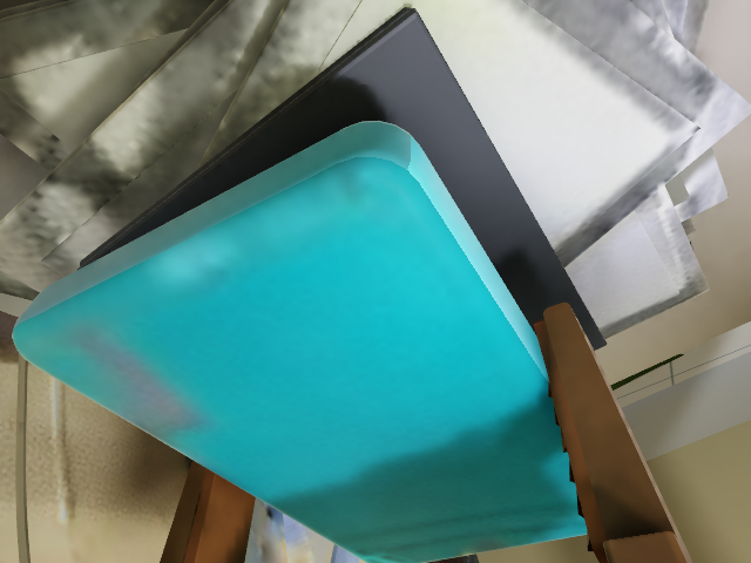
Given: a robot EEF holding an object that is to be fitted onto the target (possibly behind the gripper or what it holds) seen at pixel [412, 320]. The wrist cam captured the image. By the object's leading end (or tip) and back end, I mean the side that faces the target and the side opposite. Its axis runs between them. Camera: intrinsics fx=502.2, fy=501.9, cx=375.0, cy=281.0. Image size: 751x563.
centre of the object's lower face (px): [379, 399]
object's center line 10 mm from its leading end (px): [376, 445]
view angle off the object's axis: 56°
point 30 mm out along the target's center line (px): [453, 447]
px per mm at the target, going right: 4.4
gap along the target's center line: 17.5 mm
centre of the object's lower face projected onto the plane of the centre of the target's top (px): [362, 328]

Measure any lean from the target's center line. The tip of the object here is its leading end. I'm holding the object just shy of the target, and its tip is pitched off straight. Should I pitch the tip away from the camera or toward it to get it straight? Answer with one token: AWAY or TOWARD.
TOWARD

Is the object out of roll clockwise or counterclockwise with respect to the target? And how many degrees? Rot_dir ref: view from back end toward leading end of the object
clockwise, 1°

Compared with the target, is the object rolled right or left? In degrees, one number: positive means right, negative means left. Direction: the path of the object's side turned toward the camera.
+1

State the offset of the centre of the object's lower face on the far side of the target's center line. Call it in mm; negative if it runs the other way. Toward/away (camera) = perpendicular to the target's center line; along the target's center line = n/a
-2.0

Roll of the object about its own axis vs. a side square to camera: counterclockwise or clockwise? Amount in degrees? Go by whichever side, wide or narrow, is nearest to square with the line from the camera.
counterclockwise, 34°

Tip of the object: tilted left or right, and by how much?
Right by 14°

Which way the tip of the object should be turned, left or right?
It should be turned to the left.
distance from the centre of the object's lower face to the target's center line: 11.5 mm
